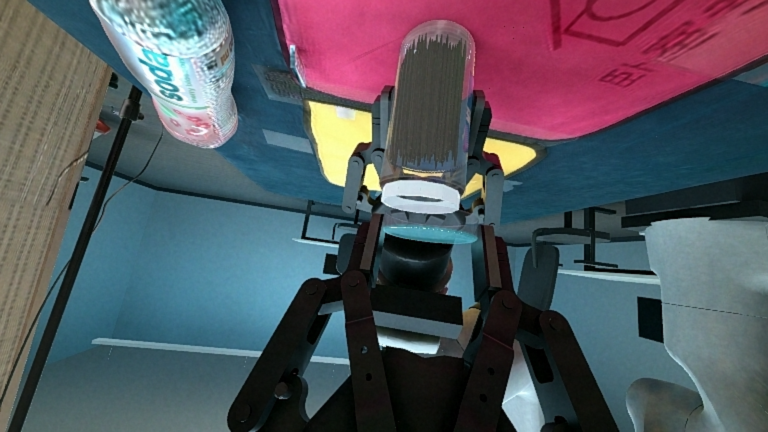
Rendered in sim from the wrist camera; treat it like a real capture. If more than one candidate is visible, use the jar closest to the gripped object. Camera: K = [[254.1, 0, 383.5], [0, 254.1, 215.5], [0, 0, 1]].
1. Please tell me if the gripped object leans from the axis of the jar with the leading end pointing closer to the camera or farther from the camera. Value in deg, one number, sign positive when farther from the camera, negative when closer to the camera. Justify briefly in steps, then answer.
If it were straight, the gripped object would be seen about 79° from end-on
It's seen about 78° from end-on
Its rear end leans 79 - 78 = 1° closer to the camera, so its leading end points farther from the camera
Final answer: 1

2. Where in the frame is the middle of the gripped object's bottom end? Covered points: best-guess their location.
(430, 216)

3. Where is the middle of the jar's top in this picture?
(419, 205)

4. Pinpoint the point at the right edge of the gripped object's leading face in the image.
(477, 221)

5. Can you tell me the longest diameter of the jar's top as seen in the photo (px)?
77 px

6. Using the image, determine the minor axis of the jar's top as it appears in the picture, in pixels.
18 px

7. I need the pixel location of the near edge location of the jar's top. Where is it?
(419, 195)

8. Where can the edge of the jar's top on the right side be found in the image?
(458, 209)

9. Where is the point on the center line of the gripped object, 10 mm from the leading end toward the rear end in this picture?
(428, 233)

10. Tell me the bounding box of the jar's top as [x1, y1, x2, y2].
[381, 194, 458, 214]

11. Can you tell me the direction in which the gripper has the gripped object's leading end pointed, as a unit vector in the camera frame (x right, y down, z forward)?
[0.13, -0.97, 0.20]

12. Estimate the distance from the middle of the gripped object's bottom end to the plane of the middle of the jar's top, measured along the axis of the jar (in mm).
7.1 mm

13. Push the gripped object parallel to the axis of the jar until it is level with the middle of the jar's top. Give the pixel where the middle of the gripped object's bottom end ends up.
(431, 205)
